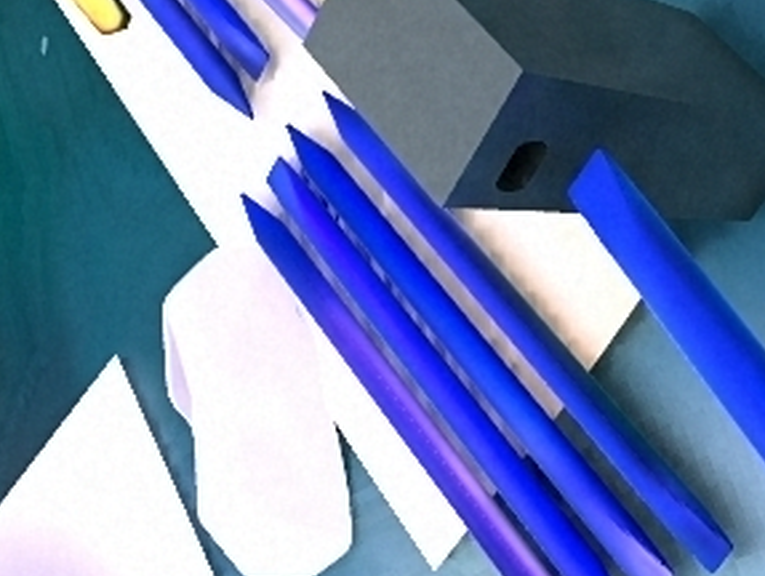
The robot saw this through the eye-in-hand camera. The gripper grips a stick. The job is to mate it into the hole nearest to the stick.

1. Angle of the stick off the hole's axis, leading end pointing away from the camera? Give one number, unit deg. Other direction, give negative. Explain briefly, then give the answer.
Leading end at [584, 170]
30 mm back along its center line: [700, 321]
If it were straight, that would be at [722, 317]
The difference has a component of 10.1 px towards the camera
At about 2.97 px/mm, that's 10.1 / 2.97 = 3.4 mm
Its tail end leans asin(3.4 / 30) = 7° that way, so its leading end points away from the camera
So: 7
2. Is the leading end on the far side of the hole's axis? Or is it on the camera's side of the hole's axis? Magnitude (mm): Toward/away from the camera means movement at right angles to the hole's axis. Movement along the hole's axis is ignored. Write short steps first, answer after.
Leading end at [584, 170], hole at [522, 166]
Gap along the axis ≈ 7.3 mm
Pushed straight in, it lands at [553, 137]
Its miss has a component of 0.8 px towards the camera
Scale that way ≈ 4.09 px/mm
Offset = 0.8 / 4.09 = 0.2 mm
So: Camera's side, 0.2 mm
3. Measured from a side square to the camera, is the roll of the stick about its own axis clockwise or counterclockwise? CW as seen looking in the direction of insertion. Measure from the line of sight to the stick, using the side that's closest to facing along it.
Counterclockwise
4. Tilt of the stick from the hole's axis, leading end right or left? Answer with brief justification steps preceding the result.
Leading end at [584, 170]
30 mm back along its center line: [700, 321]
If it were straight, that would be at [722, 317]
The difference has a component of 19.0 px left
At about 7.91 px/mm, that's 19.0 / 7.91 = 2.4 mm
Its tail end leans asin(2.4 / 30) = 5° that way, so its leading end points right
So: Right
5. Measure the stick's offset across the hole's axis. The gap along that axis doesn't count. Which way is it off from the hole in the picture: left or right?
Right
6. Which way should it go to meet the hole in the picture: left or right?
Left
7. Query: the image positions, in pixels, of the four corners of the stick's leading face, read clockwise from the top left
[597, 145], [603, 147], [571, 193], [565, 192]
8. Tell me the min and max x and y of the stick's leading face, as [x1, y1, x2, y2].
[565, 145, 603, 193]
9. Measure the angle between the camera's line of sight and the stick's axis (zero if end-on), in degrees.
52 degrees
